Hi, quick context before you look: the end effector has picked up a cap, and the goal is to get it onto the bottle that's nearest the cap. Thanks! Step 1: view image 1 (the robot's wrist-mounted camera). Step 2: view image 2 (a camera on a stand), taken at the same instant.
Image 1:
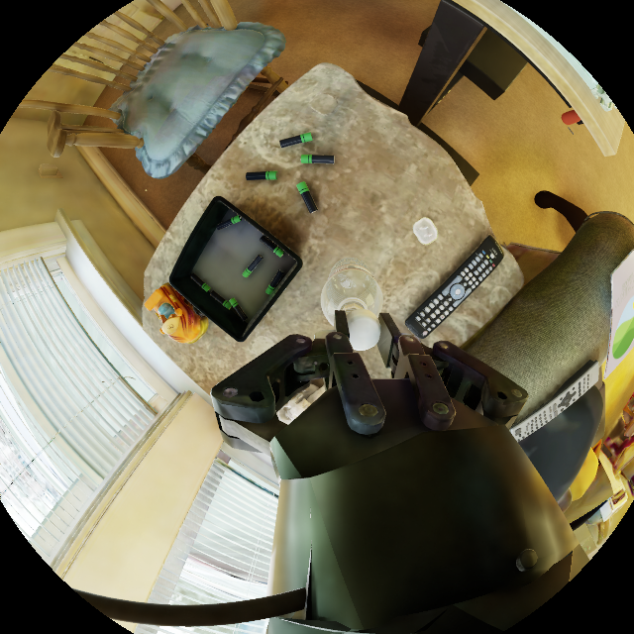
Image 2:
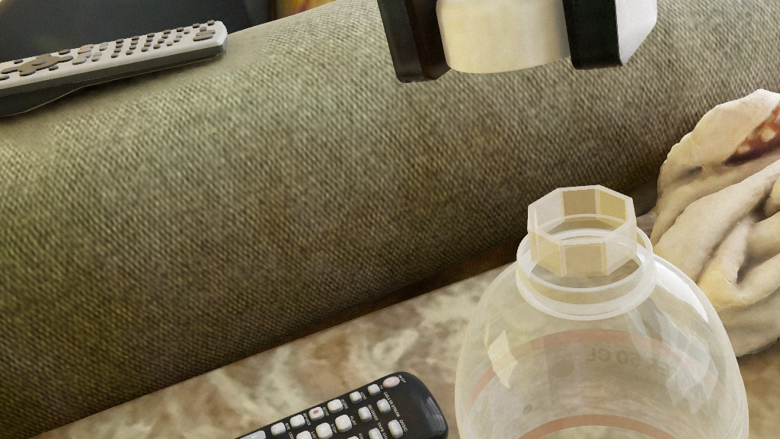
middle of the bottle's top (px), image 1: (352, 318)
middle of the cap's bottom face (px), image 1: (360, 327)
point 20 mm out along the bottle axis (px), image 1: (353, 327)
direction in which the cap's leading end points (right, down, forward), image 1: [0.02, -0.39, 0.92]
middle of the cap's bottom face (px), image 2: (527, 43)
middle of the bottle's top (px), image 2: (579, 213)
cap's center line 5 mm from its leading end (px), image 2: (521, 13)
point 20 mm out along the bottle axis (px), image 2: (573, 121)
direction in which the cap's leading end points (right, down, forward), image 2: [0.26, 0.86, 0.44]
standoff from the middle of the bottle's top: 37.8 mm
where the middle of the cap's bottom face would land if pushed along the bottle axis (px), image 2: (546, 232)
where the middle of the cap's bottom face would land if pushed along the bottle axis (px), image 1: (358, 309)

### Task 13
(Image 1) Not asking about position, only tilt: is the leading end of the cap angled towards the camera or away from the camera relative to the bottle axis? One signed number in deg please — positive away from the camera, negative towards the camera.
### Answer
-3.8

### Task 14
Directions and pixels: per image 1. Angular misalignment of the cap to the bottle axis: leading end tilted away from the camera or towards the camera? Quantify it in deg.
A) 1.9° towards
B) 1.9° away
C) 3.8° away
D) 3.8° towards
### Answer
D

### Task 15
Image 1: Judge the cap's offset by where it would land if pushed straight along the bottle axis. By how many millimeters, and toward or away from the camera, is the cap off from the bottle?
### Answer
7.0 mm toward the camera.

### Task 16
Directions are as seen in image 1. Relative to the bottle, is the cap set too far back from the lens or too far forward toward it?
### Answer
Too far forward toward the lens, 7.0 mm.

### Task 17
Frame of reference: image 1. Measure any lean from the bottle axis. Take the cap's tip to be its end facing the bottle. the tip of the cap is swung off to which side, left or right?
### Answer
left

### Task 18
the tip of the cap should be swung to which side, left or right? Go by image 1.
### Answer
right

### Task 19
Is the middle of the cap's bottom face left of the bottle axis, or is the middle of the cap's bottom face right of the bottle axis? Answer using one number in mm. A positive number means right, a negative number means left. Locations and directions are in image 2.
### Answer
-6.5
